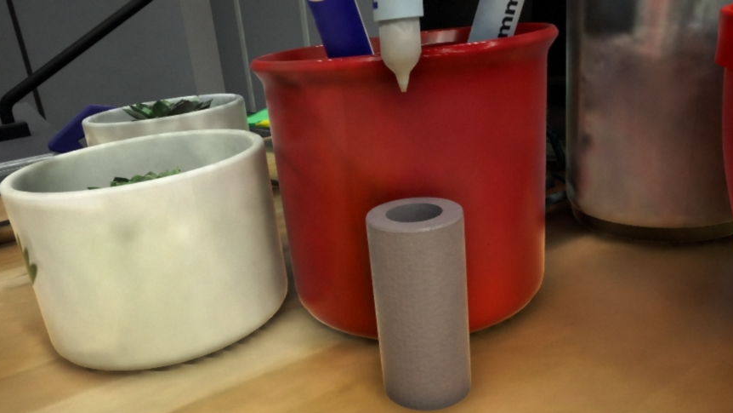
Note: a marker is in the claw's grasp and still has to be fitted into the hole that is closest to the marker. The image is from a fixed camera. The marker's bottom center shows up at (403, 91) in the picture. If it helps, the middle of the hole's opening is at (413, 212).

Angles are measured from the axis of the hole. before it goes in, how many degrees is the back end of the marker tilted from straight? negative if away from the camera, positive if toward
-2°

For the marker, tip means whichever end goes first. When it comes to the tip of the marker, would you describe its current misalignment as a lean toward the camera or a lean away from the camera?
Toward

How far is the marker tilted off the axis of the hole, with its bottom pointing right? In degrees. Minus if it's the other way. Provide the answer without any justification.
0
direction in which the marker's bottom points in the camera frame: [0.11, 0.94, 0.33]
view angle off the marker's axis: 85 degrees
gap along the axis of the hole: 26.6 mm
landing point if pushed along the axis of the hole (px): (412, 206)
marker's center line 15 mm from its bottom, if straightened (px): (398, 18)

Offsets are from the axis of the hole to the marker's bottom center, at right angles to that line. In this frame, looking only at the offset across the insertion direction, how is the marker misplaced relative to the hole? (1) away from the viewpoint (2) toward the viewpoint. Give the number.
1

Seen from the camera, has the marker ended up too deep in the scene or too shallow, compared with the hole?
Too deep
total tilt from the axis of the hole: 2 degrees
